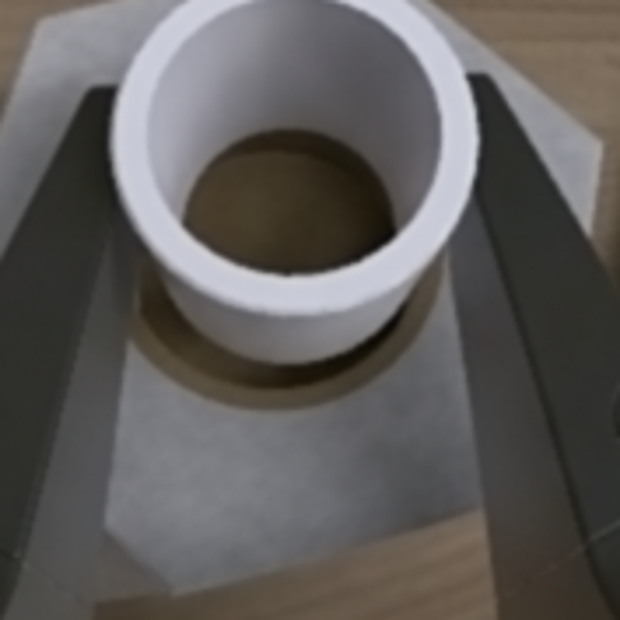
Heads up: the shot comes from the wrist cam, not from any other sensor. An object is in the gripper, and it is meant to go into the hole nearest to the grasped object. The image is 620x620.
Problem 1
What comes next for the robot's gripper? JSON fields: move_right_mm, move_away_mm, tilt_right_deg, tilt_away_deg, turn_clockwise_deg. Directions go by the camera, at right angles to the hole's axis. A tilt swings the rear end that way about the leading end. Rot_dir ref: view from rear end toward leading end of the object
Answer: {"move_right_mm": -1.9, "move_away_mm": -0.5, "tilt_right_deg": 0, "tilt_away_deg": 4, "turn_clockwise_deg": 0}
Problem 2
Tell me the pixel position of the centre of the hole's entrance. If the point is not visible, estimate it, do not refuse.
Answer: [273, 239]
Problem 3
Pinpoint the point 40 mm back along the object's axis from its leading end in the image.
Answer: [294, 132]
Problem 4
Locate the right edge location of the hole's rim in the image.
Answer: [424, 242]
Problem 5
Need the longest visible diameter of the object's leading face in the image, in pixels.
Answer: 268 px
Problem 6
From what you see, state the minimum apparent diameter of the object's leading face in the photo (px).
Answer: 258 px
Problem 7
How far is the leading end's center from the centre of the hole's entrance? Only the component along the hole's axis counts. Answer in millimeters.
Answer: 2.8 mm
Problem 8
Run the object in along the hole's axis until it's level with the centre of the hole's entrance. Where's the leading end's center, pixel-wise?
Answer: [288, 236]
